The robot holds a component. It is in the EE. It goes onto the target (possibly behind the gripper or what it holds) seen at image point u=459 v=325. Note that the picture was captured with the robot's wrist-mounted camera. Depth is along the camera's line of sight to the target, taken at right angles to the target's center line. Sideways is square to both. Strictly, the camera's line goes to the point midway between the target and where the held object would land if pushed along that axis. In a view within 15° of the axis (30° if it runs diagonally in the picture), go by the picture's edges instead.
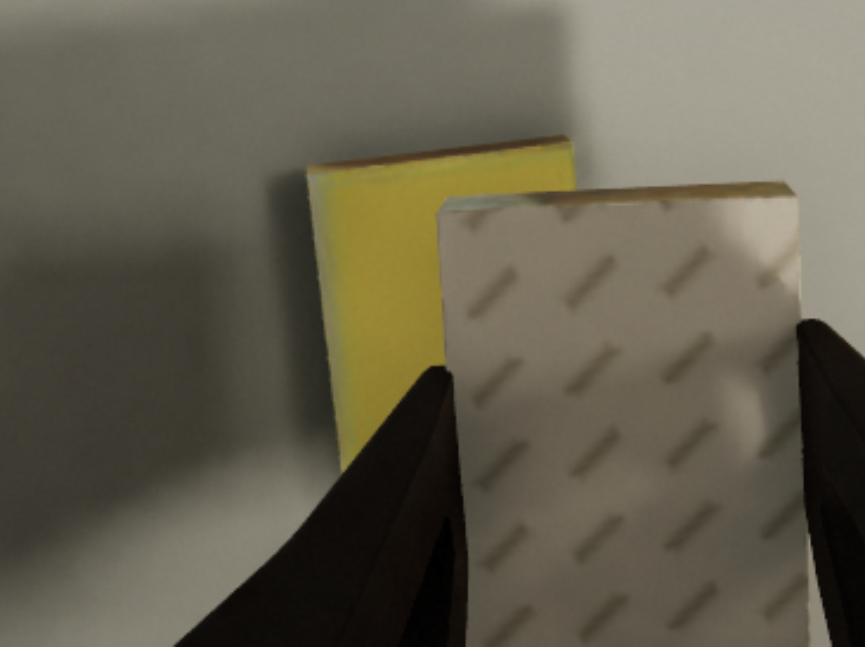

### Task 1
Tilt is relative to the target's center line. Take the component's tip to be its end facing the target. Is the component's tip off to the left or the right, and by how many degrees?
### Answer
The right, 12°

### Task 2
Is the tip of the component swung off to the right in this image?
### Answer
Yes.

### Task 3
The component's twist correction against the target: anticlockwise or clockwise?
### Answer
The twist correction is anticlockwise.

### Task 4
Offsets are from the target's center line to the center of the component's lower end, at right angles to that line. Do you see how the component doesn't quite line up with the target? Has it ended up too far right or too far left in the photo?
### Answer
It's ended up too far right.

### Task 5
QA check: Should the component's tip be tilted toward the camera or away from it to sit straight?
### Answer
The tip should be tilted 8° toward the camera.

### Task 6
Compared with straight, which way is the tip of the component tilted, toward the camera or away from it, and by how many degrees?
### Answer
Away from the camera, 8°
